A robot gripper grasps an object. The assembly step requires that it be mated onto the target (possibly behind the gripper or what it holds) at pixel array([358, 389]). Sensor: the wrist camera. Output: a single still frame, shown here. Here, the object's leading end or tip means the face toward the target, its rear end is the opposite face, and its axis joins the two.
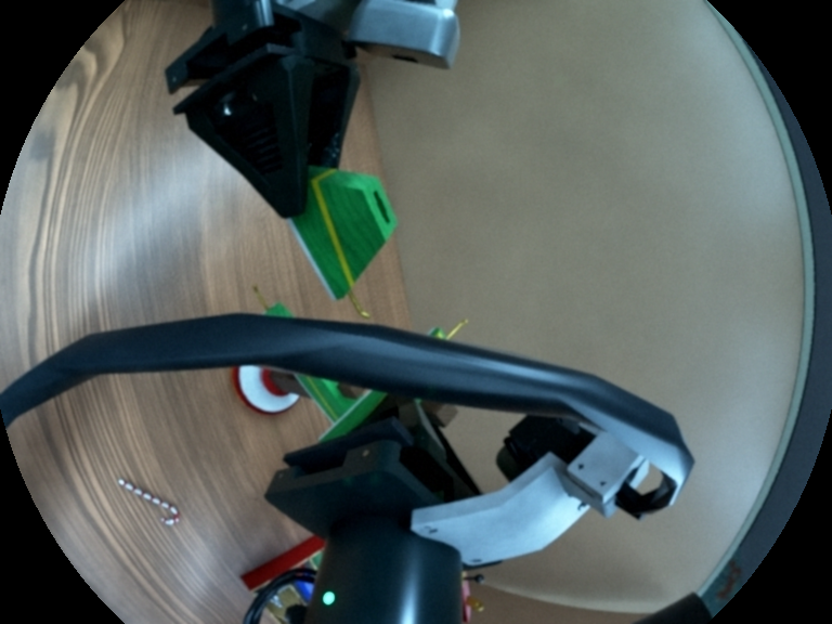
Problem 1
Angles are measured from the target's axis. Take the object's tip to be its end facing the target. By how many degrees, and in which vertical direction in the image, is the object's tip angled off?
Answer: 7° up
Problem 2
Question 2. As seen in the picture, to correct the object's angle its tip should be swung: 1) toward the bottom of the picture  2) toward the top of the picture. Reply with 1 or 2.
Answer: 1
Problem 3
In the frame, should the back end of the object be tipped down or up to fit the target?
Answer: up
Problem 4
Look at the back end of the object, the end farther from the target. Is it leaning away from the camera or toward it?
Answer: Toward it
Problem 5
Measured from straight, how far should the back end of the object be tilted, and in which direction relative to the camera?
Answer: 17°, away from the camera
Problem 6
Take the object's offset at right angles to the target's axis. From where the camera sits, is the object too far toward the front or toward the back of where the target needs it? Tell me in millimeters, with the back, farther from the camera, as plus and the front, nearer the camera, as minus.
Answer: +2 mm
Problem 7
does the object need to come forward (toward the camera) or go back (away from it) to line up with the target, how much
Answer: forward, 2 mm
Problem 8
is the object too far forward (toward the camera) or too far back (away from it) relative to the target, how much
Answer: too far back, 2 mm
